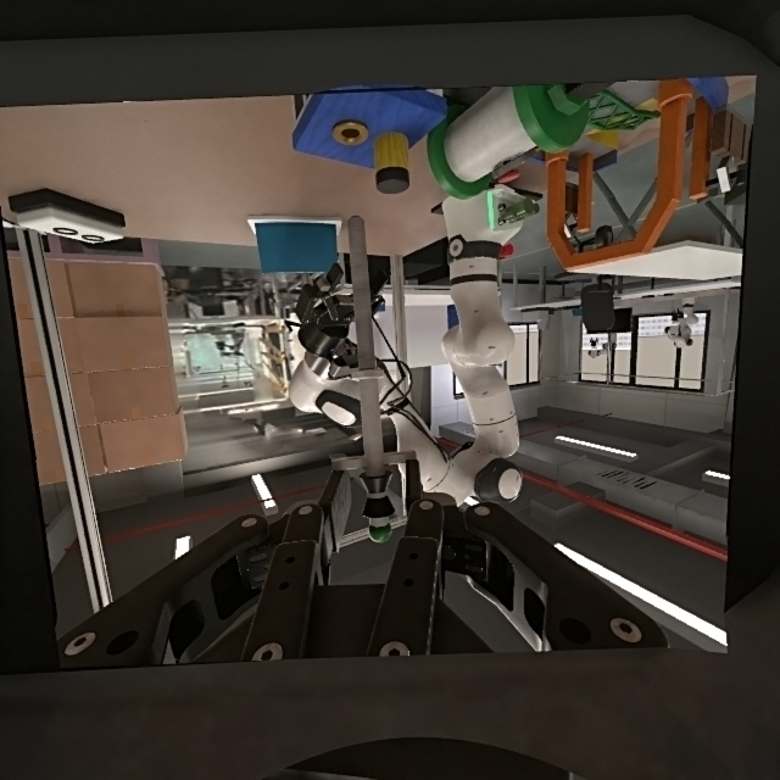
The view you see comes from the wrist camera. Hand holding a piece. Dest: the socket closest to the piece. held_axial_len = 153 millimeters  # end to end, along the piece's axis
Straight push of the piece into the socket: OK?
Not yet. Swing the piece's back end 8 deg away from the camera, pivoting on its leading end. Shift the piece 4 mm away from the camera. Then push it straight in.
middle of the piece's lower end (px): (355, 217)
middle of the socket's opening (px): (350, 135)
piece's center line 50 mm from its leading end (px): (363, 323)
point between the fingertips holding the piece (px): (378, 480)
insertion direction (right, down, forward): [-0.05, -0.99, -0.15]
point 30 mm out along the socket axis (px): (355, 204)
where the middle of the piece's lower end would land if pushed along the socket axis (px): (349, 130)
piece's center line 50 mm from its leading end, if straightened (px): (362, 325)
